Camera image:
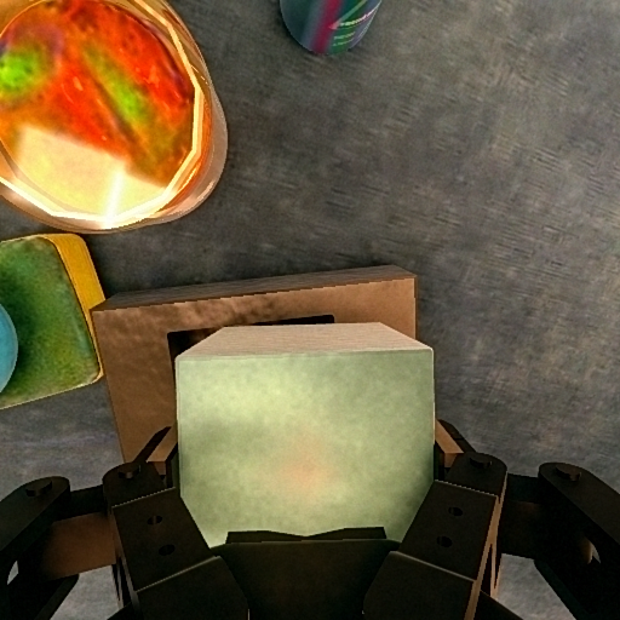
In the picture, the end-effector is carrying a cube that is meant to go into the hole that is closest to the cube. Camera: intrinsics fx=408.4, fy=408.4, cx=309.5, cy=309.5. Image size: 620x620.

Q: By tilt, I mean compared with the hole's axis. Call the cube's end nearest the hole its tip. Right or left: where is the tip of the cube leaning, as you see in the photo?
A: right

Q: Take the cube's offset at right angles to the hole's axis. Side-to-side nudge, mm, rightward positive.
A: -19.7 mm

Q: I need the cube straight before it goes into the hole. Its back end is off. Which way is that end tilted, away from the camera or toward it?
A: Toward the camera.

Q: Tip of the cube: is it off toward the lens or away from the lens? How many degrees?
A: Away from the lens, 11.3°

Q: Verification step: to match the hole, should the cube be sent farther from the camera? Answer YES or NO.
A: YES

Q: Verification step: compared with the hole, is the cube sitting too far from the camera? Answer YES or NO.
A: NO

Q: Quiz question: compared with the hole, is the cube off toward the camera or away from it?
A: Toward it

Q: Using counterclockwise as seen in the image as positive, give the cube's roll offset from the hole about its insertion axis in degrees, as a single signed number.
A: -4.1
